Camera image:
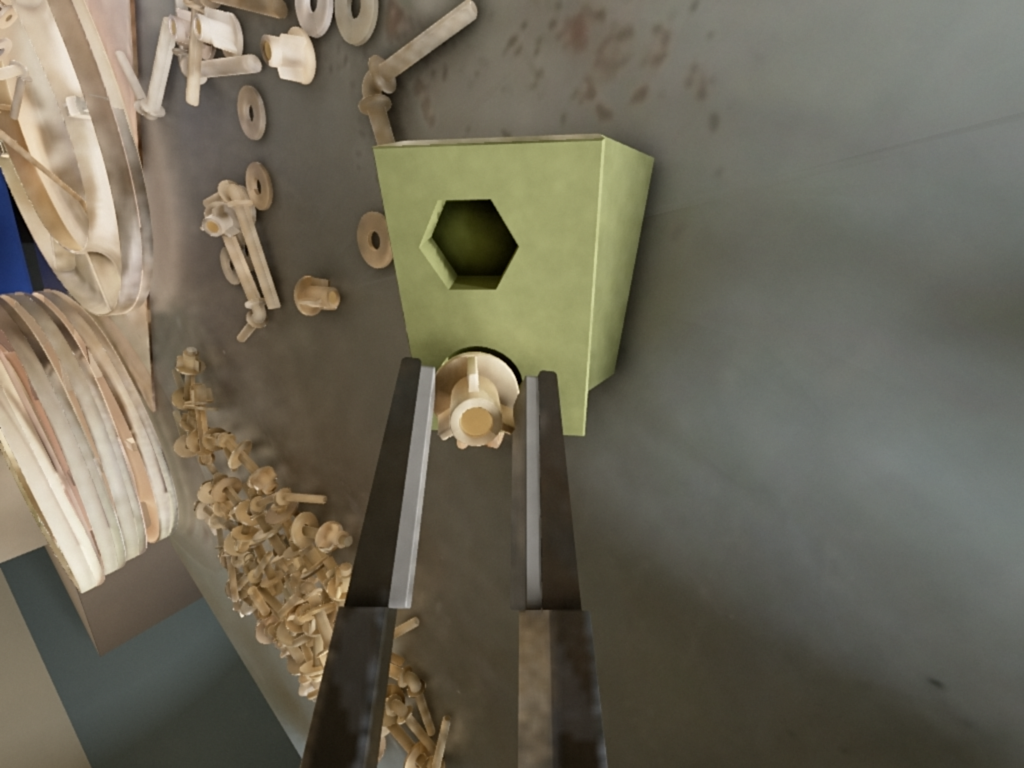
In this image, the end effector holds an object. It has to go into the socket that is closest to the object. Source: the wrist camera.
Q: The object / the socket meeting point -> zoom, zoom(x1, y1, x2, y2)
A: zoom(390, 300, 560, 470)
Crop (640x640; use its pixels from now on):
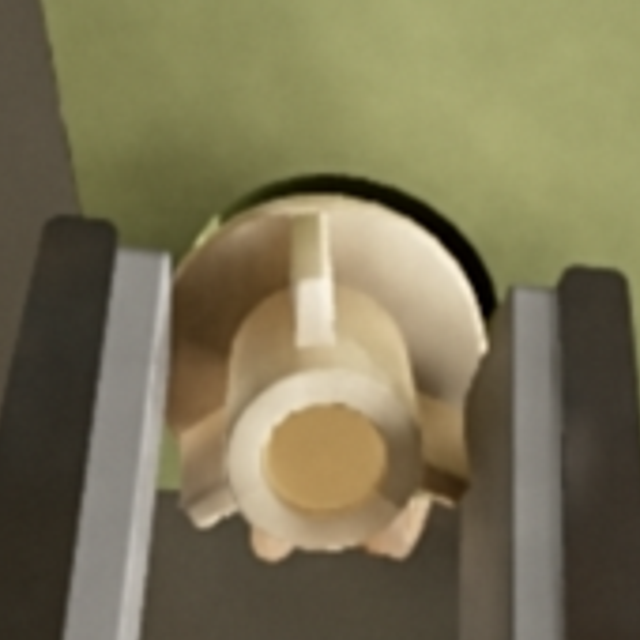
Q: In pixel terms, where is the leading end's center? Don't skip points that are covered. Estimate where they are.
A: (318, 352)
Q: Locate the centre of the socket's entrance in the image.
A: (341, 316)
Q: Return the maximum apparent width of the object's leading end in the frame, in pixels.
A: 328 px
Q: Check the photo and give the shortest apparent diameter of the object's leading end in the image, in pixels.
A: 303 px
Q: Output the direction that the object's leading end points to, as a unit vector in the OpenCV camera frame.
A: [-0.10, -0.35, 0.93]
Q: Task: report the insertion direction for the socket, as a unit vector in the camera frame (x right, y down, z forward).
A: [0.11, -0.54, 0.84]
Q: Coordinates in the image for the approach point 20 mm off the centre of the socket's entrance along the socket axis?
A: (291, 474)
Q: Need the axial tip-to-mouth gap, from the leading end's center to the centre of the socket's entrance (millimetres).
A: 9 mm
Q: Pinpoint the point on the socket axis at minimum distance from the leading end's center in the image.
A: (321, 379)
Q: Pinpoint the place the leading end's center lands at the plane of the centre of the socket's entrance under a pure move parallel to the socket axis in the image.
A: (338, 290)
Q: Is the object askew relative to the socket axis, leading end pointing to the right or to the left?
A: Left
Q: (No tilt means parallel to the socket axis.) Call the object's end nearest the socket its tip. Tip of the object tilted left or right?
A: Left
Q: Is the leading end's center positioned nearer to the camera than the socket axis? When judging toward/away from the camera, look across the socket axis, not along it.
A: Yes
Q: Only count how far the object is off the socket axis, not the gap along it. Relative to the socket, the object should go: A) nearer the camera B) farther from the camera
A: B
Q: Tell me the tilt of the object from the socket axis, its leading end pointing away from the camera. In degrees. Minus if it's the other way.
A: 15.3
